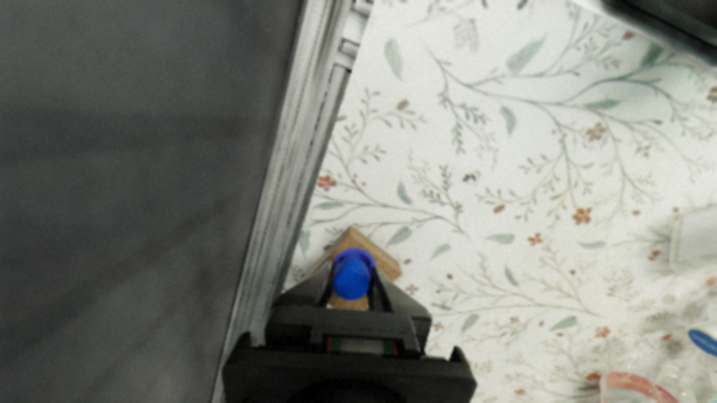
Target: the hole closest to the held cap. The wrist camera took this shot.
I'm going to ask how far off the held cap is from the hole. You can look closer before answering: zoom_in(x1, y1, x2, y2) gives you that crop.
zoom_in(290, 190, 440, 340)
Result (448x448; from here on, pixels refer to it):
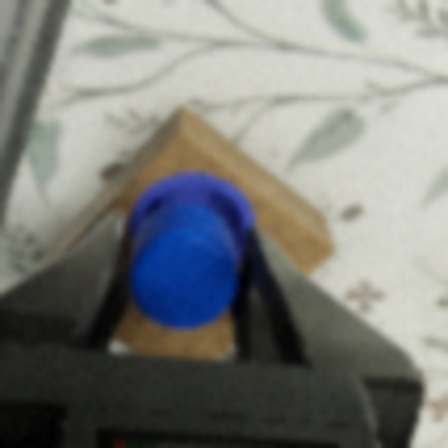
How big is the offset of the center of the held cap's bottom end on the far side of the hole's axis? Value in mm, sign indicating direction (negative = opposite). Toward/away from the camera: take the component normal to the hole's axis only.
0
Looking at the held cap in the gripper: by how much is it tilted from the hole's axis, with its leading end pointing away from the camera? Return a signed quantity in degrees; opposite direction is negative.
+6
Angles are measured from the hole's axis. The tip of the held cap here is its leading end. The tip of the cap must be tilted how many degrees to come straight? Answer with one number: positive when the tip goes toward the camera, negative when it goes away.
+6°
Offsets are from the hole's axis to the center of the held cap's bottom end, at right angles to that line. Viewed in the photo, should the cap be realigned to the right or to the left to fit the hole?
Right
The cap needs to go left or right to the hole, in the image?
Right
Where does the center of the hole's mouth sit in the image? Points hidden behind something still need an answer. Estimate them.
(192, 228)
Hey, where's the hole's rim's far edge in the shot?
(191, 271)
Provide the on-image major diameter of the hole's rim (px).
102 px
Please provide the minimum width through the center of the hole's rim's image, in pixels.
87 px
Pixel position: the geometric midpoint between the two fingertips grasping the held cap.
(184, 244)
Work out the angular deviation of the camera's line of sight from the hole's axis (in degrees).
35°
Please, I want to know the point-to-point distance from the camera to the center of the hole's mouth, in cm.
21.2 cm
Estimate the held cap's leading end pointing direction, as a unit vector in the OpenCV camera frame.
[-0.02, -0.20, 0.98]
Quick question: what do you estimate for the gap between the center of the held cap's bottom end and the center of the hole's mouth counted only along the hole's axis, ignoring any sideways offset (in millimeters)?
12 mm
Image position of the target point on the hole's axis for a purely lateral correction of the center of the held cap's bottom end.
(192, 251)
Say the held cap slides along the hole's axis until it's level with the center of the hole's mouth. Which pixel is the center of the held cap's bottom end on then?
(184, 227)
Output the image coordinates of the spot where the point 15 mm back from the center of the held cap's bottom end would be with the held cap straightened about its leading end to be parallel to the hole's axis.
(182, 284)
